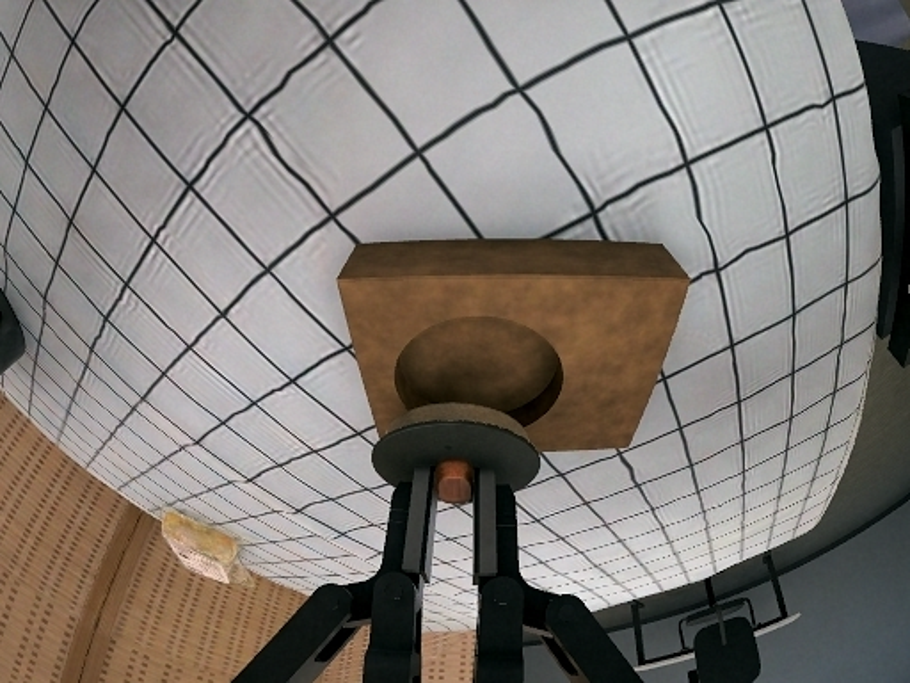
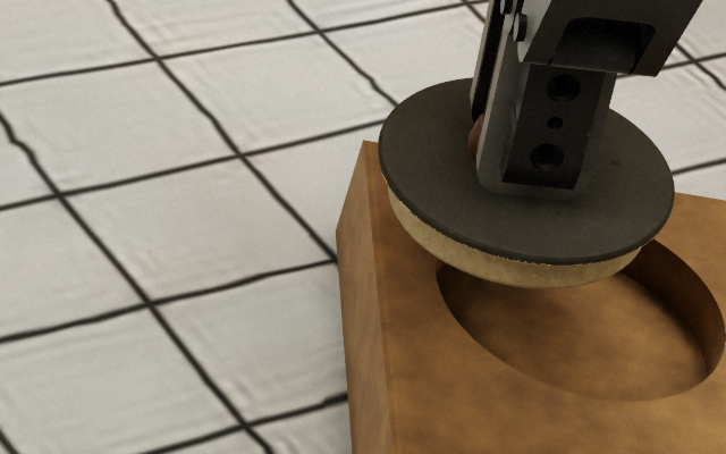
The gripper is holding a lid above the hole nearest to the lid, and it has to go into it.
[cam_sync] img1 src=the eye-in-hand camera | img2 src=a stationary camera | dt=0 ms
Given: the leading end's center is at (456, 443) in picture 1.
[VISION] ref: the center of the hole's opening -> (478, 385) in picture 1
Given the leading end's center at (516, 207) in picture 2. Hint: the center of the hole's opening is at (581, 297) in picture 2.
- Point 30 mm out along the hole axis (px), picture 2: (625, 182)
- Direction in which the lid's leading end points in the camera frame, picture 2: [-0.15, 0.78, 0.61]
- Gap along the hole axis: 13.8 mm
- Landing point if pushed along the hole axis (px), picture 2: (498, 259)
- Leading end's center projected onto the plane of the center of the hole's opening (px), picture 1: (458, 415)

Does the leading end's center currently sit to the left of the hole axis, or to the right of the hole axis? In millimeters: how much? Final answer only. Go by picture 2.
Left, 18.6 mm

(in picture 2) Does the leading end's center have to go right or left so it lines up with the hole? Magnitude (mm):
Right, 18.6 mm

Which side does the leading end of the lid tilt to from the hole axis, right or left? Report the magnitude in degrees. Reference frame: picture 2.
Right, 5°

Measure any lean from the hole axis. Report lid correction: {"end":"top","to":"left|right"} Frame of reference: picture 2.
{"end":"top","to":"right"}

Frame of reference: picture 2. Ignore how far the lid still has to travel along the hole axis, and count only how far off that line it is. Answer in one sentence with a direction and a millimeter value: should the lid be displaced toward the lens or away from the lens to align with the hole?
It should be displaced 2.2 mm toward the lens.

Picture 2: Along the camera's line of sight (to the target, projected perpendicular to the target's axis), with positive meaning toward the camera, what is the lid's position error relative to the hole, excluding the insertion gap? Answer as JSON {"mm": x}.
{"mm": -2.2}

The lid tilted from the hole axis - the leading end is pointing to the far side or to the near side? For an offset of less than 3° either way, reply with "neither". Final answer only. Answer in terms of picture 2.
neither

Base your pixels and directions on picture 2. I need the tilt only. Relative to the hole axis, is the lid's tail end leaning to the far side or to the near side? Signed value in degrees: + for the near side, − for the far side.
2

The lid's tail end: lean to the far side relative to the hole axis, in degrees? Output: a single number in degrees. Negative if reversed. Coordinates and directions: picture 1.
5

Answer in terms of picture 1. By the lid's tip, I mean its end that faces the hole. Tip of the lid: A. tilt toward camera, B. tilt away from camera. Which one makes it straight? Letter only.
B
